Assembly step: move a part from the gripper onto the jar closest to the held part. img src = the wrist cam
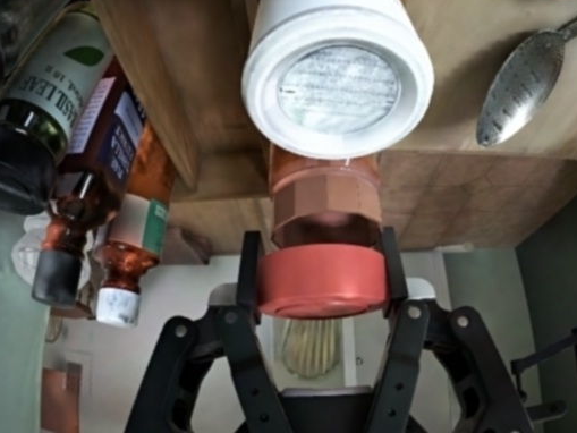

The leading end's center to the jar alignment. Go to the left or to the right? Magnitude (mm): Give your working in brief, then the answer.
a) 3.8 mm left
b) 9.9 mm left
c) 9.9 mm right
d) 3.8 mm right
Leading end at (320, 266), jar at (327, 237)
Gap along the axis ≈ 11.4 mm
Pushed straight on, it lands at (319, 242)
Its miss has a component of 8.5 px to the left
Scale that way ≈ 2.26 px/mm
Offset = 8.5 / 2.26 = 3.8 mm
Answer: d
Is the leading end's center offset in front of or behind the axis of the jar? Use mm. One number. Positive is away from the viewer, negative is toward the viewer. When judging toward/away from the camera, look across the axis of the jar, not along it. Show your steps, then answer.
Leading end at (320, 266), jar at (327, 237)
Gap along the axis ≈ 11.4 mm
Pushed straight on, it lands at (319, 242)
Its miss has a component of 4.1 px away from the viewer
Scale that way ≈ 0.91 px/mm
Offset = 4.1 / 0.91 = 4.5 mm
Answer: 4.5
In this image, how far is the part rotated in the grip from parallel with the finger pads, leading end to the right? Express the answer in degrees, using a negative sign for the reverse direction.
-1
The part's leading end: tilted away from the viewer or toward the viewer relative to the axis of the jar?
toward
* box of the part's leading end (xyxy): [256, 243, 385, 282]
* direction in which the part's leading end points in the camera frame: [-0.04, -0.91, 0.41]
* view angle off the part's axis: 73°
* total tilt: 2°
